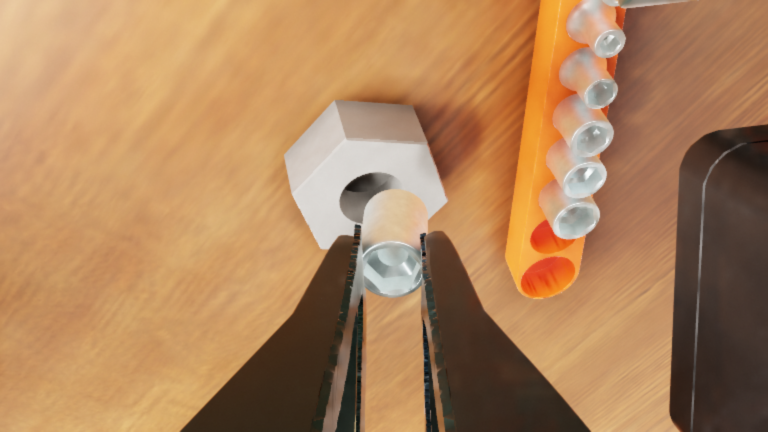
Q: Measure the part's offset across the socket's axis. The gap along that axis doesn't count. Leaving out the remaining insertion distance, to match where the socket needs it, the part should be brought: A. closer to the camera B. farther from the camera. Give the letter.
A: B
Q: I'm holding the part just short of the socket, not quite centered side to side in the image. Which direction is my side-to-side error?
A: Rightward.
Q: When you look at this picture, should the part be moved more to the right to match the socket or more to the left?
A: left
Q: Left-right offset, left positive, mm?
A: -4 mm
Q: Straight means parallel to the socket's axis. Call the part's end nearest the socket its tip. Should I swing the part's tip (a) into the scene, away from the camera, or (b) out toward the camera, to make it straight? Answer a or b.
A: b
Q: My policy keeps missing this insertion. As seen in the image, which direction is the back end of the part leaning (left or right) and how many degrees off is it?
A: Left, 11.3 degrees
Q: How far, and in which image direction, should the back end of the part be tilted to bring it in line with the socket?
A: 11.3° to the right
